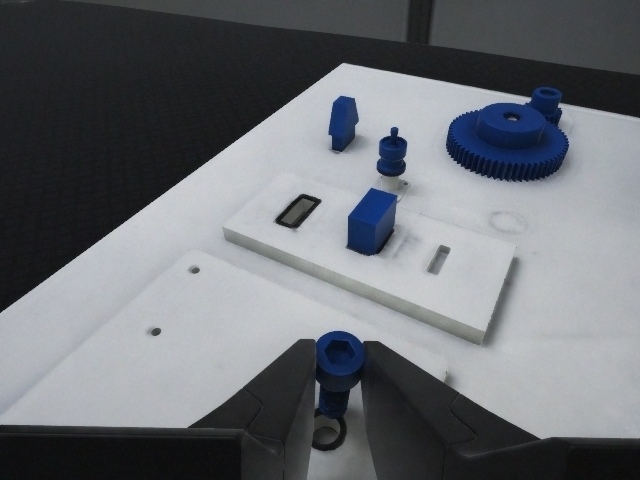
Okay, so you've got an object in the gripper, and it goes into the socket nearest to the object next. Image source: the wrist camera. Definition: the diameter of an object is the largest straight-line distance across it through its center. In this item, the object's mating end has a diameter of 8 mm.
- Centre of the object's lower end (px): (332, 405)
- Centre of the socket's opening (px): (324, 428)
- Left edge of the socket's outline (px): (309, 429)
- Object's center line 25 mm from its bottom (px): (338, 358)
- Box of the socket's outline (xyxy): [309, 413, 340, 444]
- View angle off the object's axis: 26.0 degrees
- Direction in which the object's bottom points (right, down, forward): [-0.04, 0.73, 0.68]
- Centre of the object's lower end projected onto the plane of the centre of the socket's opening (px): (333, 414)
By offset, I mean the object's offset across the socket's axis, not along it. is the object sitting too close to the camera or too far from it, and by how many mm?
too far from the camera, 3.9 mm
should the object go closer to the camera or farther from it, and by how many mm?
closer to the camera, 3.9 mm
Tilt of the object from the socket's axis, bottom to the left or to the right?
Left
